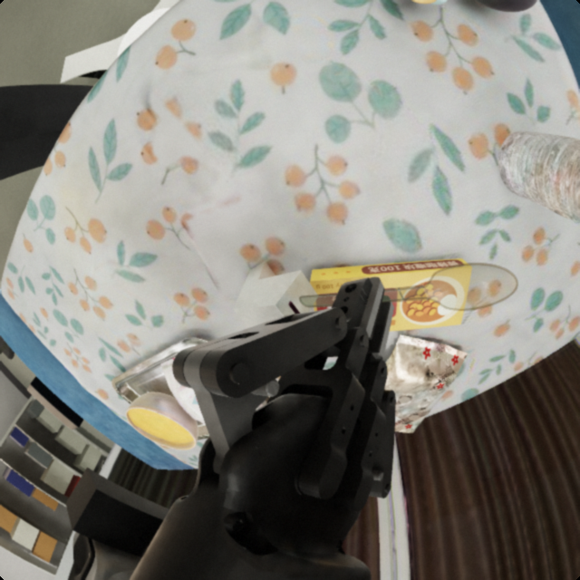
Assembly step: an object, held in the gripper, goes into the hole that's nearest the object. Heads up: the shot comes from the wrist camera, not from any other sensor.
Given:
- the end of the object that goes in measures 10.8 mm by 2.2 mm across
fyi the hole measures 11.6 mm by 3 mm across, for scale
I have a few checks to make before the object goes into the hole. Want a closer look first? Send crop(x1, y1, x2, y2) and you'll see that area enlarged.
crop(260, 240, 360, 340)
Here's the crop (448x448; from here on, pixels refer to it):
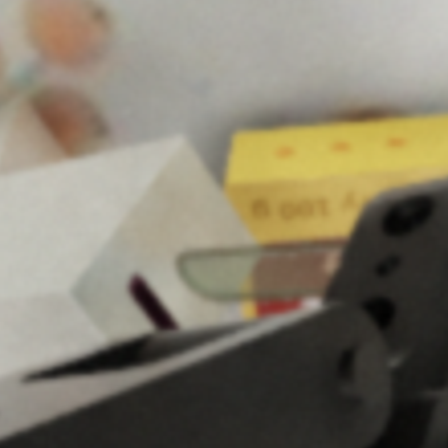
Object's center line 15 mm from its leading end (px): x=258, y=272

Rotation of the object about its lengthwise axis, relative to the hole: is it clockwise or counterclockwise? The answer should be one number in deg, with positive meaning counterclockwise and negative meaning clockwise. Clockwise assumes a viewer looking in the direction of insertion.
3
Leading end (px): x=182, y=278
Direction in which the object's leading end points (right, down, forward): [-0.68, 0.09, 0.72]
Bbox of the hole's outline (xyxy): [133, 281, 180, 344]
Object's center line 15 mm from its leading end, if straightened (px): x=257, y=270
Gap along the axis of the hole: 0 mm
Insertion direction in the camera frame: [-0.67, 0.11, 0.73]
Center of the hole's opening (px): x=157, y=313
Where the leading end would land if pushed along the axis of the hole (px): x=182, y=278
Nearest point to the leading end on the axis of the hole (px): x=158, y=313

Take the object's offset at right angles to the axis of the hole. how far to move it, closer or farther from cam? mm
closer, 6 mm

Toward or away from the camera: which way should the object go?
Toward the camera
